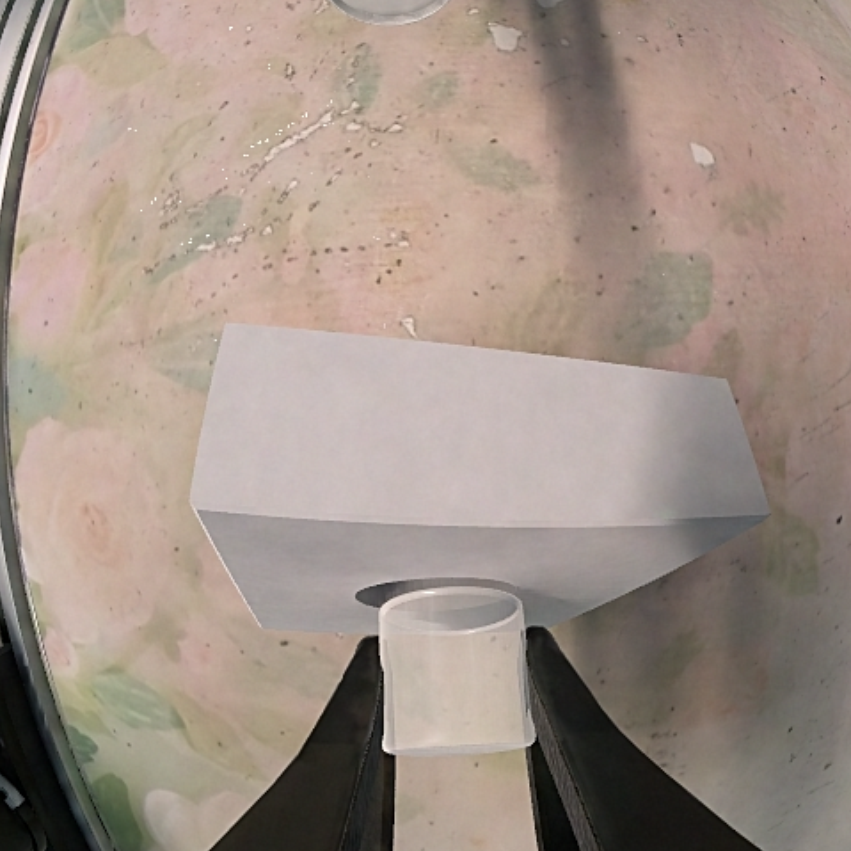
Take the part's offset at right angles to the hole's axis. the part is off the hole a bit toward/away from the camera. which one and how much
away, 2.5 mm
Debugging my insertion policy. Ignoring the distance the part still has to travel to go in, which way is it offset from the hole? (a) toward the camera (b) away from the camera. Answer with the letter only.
b
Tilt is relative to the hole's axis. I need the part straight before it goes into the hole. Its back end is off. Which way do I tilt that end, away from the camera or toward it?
Away from the camera.
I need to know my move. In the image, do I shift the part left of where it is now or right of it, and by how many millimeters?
Left of it, 2.5 mm
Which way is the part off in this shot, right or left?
It's off to the right.
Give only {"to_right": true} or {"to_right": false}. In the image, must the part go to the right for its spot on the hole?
{"to_right": false}
